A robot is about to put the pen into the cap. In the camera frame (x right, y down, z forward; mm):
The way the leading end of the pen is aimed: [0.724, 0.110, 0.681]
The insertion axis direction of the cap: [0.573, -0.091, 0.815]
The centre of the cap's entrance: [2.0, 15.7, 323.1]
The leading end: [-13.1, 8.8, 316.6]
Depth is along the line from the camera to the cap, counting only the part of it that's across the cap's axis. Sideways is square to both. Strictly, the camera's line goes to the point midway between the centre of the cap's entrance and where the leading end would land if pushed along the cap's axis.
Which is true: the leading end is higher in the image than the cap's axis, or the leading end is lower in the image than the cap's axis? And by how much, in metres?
Higher, 0.0095 m

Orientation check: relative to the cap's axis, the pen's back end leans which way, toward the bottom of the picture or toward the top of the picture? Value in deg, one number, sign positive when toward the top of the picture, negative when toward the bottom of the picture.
+13

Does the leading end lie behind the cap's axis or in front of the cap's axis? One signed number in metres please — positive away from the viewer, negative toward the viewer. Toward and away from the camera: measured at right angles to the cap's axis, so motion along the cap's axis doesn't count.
+0.0069

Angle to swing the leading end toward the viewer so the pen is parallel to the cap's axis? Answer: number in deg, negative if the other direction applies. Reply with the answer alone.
-10
